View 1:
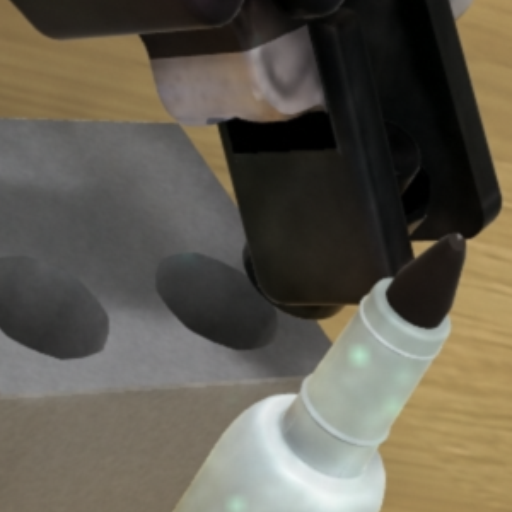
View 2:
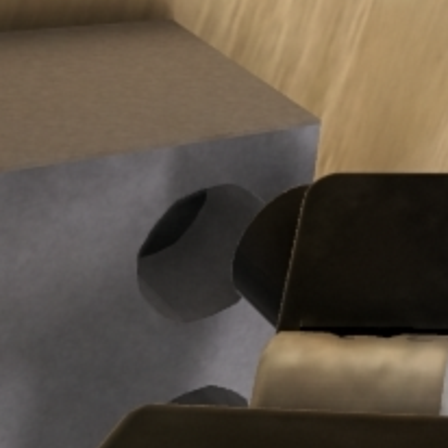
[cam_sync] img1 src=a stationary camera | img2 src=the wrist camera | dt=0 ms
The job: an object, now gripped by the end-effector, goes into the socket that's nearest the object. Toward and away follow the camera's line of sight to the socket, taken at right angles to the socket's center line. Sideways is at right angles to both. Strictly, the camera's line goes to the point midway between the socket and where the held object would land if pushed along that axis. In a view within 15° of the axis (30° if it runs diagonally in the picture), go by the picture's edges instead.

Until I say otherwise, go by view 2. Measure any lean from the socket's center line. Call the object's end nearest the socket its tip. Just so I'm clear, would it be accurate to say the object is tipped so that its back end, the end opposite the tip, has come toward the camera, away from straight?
No

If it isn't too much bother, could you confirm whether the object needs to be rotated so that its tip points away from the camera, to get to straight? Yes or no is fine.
Yes

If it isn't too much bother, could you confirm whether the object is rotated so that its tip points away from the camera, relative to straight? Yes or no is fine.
No

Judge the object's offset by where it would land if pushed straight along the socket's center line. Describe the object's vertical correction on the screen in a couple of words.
Move it down

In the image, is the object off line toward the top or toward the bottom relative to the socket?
Toward the top

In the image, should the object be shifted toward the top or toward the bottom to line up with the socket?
Toward the bottom
